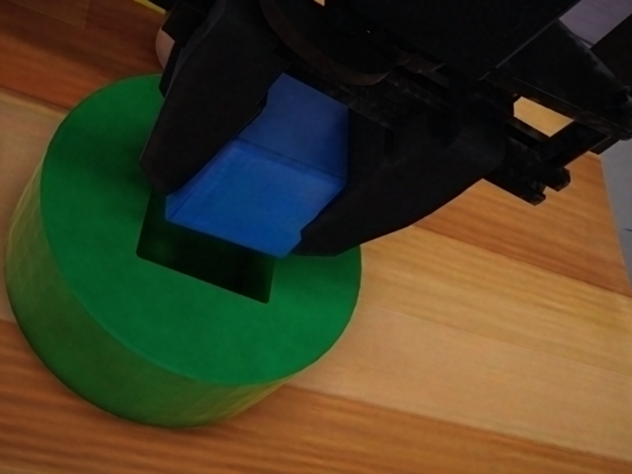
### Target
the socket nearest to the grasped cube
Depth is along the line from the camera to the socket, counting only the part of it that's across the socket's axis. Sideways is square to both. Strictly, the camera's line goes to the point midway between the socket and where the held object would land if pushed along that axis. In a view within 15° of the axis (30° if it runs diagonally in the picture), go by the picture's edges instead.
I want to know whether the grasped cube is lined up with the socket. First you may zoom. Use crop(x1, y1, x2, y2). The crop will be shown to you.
crop(50, 0, 390, 340)
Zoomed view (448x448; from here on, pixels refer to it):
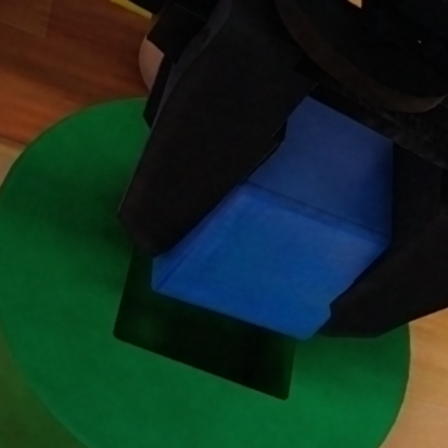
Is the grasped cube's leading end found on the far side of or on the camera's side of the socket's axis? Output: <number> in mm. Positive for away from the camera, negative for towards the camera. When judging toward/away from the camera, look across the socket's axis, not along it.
3.7
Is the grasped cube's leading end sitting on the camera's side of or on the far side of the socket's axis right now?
Far side
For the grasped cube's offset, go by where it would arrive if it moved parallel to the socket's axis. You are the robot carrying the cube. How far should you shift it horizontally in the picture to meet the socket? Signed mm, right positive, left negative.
+3.1 mm
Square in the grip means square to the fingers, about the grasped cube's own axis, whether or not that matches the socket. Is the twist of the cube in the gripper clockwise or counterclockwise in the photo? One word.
counterclockwise
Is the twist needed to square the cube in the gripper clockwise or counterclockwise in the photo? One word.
clockwise
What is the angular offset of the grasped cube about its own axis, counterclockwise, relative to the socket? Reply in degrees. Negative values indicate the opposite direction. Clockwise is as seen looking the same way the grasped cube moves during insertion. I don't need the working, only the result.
6.6
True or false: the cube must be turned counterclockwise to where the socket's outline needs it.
False
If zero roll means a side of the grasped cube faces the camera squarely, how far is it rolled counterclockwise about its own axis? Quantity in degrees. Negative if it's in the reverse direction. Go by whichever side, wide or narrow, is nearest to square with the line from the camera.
31.0
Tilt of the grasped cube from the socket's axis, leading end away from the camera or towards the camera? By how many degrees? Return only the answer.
Towards, 6.4°
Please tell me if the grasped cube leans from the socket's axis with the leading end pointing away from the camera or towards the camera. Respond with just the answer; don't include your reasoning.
Towards
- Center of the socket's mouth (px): [218, 286]
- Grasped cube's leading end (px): [230, 244]
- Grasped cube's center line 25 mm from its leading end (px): [310, 156]
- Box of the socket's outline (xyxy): [111, 175, 310, 401]
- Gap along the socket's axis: 6.0 mm
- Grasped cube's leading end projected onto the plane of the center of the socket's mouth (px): [215, 261]
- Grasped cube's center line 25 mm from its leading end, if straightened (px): [300, 163]
